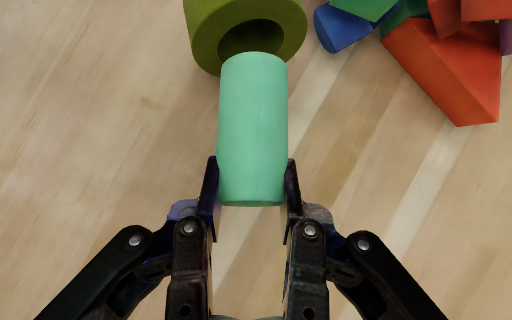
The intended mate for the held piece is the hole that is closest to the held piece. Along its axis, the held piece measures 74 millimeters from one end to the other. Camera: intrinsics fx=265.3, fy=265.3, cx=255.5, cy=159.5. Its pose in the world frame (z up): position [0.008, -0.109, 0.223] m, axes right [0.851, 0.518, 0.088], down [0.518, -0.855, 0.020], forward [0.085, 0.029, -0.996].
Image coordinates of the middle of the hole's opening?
[250, 45]

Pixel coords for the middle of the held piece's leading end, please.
[254, 70]

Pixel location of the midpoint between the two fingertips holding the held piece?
[252, 168]

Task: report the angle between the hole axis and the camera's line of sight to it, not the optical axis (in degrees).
52

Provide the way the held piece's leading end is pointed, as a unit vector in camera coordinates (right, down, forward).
[0.02, -0.97, 0.24]

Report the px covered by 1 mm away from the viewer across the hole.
1.1

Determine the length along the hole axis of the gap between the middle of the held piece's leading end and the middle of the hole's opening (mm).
18.7

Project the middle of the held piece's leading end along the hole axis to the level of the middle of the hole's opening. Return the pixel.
[247, 43]

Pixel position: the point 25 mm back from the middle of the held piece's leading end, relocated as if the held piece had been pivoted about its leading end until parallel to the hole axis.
[264, 110]

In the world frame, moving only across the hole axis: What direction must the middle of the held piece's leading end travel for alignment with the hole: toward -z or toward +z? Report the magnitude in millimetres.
2.5 mm -z

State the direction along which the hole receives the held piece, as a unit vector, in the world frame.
[-0.66, 0.69, -0.30]

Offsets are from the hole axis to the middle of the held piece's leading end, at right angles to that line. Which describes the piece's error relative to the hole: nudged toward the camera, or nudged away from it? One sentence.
It's nudged toward the camera.

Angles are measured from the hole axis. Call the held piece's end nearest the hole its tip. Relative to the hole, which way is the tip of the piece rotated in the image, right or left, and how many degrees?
Right, 14 degrees

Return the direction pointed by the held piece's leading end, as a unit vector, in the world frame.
[-0.46, 0.85, -0.25]

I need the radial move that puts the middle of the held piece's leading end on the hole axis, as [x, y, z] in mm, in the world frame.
[2.1, 1.0, -2.5]

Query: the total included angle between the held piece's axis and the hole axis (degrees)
14
